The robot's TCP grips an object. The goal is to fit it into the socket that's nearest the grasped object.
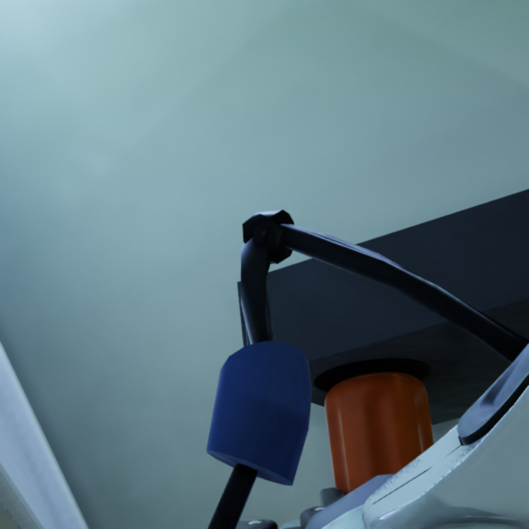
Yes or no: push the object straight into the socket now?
Yes. It's lined up and straight, so guide it straight in.
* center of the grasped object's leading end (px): (373, 384)
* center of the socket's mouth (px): (372, 376)
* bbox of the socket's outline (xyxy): [313, 358, 431, 394]
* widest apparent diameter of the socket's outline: 118 px
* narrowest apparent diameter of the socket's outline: 34 px
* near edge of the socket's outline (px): (370, 359)
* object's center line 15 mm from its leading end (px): (380, 432)
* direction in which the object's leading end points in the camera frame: [-0.11, -0.93, 0.35]
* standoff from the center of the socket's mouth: 2 mm
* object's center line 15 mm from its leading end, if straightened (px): (379, 432)
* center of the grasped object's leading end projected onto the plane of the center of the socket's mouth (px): (372, 377)
